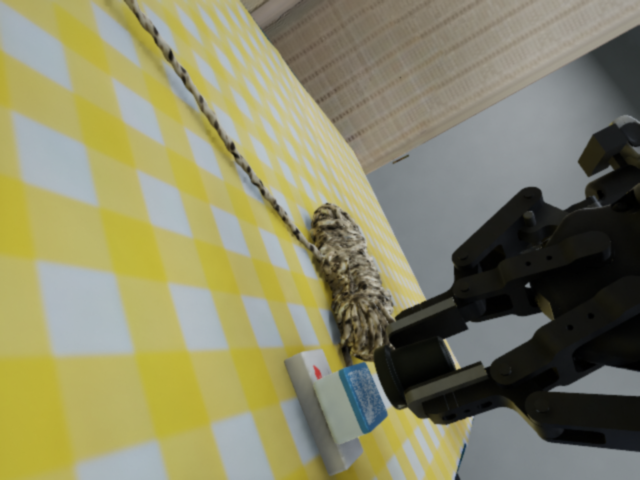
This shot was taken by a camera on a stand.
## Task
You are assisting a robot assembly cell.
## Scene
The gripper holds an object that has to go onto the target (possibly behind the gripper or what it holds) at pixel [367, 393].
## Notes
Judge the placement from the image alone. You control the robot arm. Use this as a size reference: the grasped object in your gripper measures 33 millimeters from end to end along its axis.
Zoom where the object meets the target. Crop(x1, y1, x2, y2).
crop(300, 270, 470, 440)
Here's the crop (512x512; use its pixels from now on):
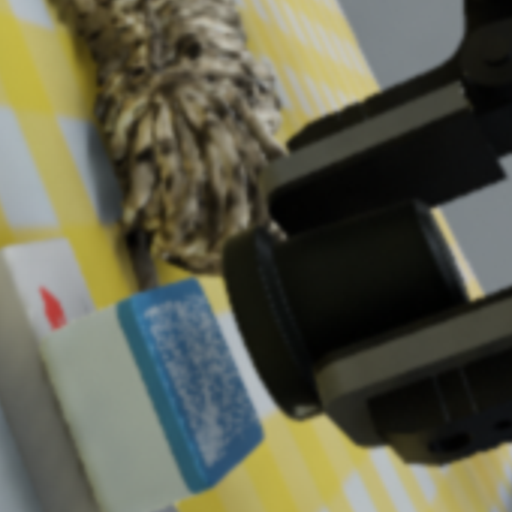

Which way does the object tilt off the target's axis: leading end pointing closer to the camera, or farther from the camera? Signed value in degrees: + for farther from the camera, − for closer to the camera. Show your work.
If it were straight, the object would be seen about 76° from end-on
It's seen about 77° from end-on
Its rear end leans 77 - 76 = 1° farther from the camera, so its leading end points closer to the camera
Final answer: -1

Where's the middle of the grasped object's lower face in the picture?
(259, 328)

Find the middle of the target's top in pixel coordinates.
(204, 371)

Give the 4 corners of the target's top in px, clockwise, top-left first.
(130, 294), (198, 273), (269, 438), (211, 493)

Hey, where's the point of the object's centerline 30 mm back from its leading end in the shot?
(430, 263)

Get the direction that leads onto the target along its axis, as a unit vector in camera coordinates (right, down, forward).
[-0.86, 0.46, 0.24]

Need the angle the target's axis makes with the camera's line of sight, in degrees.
73°

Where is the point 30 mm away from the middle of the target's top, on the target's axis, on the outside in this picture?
(364, 303)

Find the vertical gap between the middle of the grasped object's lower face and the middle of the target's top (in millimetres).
13.3 mm

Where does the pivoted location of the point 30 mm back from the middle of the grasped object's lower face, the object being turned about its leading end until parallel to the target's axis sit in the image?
(427, 256)

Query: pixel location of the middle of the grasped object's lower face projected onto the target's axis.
(274, 341)

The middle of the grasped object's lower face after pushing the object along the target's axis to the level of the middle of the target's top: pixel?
(188, 358)
